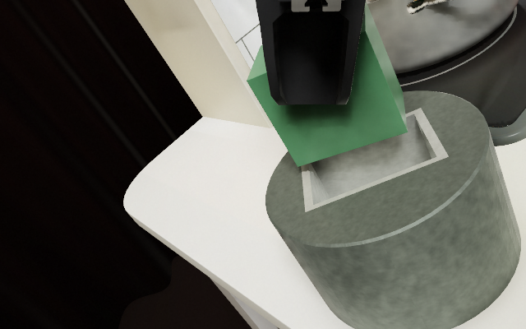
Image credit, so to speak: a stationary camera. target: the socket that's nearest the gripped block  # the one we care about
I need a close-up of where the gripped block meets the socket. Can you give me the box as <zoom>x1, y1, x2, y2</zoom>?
<zoom>240, 20, 500, 280</zoom>
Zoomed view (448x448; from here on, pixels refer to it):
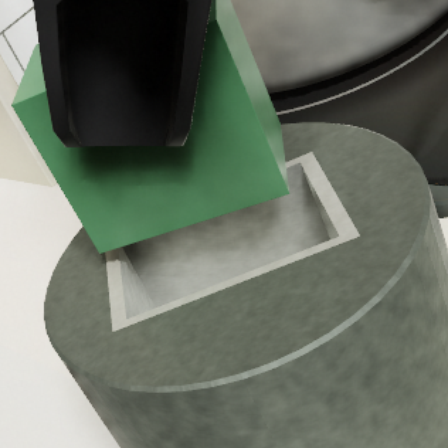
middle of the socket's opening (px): (216,237)
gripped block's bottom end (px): (191,188)
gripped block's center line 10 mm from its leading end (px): (171,149)
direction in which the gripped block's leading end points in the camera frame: [0.47, 0.74, 0.49]
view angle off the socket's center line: 56°
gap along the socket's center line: 4 mm
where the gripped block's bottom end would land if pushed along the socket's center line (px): (198,204)
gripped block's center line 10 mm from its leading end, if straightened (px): (172,148)
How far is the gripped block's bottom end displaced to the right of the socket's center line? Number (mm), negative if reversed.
0
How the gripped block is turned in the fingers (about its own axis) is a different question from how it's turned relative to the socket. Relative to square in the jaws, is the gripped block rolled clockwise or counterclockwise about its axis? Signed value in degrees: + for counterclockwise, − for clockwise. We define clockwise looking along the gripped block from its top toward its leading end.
-7
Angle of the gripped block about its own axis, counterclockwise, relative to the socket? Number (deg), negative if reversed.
-10
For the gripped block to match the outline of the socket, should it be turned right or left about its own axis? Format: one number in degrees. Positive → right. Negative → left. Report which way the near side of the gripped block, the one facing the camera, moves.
+10
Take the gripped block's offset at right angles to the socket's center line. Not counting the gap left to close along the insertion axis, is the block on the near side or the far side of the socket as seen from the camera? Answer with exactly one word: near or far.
far
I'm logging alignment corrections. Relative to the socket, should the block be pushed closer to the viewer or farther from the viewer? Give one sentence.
It should be pushed closer to the viewer.
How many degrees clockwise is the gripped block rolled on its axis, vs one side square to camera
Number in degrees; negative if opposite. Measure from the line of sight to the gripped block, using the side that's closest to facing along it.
+15
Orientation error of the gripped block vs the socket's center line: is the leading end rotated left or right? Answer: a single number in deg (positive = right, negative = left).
0
